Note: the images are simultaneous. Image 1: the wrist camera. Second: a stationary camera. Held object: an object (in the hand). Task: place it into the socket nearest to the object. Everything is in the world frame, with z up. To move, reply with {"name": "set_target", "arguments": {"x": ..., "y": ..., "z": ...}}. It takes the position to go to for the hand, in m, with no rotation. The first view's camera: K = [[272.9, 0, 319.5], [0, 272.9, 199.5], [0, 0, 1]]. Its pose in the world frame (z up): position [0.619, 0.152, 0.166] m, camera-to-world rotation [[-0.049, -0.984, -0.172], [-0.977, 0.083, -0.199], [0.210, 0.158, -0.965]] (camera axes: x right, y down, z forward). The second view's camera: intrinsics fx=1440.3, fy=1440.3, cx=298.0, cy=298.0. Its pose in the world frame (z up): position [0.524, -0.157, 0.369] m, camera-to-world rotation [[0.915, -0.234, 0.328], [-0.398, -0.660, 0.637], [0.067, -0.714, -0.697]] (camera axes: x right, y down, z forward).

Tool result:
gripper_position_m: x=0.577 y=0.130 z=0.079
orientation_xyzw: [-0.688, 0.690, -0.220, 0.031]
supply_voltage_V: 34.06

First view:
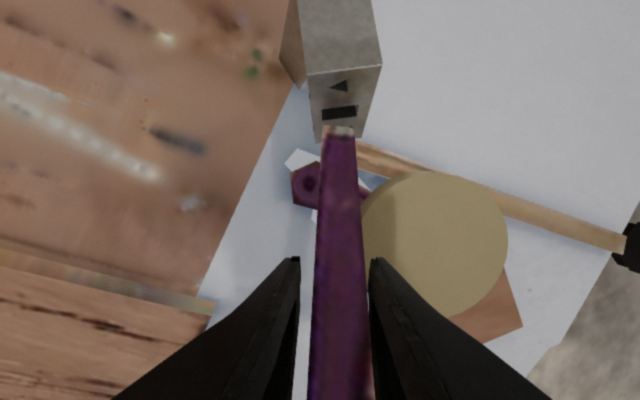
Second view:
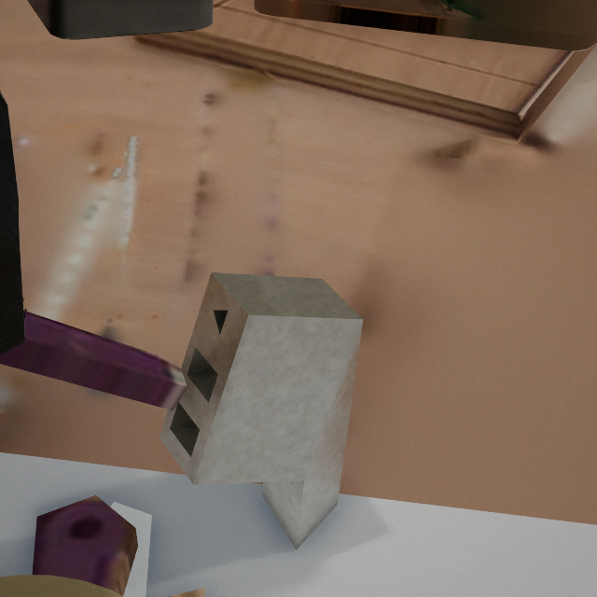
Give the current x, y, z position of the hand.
x=0.577 y=0.130 z=0.079
